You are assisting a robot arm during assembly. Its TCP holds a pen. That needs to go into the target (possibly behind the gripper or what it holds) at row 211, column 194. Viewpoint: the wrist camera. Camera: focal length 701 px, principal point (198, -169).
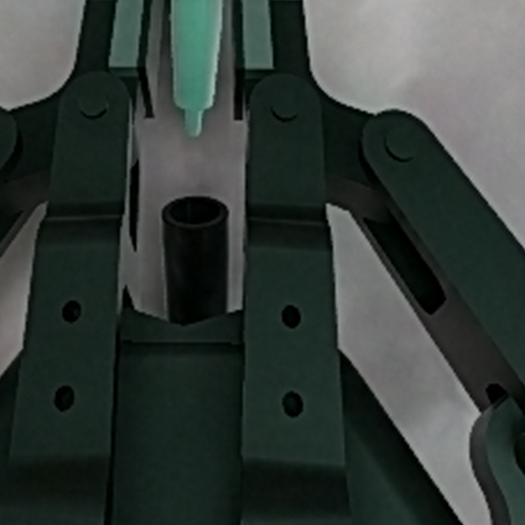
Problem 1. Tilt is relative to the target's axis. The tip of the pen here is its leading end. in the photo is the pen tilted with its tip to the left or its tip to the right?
left
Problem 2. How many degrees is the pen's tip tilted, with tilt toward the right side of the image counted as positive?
-3°
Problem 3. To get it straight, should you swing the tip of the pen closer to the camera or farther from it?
closer
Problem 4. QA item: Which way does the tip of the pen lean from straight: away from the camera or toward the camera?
The tip leans 6° away from the camera.
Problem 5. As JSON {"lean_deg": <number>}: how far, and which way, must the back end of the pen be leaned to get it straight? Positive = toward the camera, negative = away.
{"lean_deg": -6}
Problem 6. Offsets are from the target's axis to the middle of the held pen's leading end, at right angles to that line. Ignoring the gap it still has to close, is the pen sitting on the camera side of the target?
Yes
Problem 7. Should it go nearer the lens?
No
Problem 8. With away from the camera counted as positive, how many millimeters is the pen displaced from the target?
-2 mm
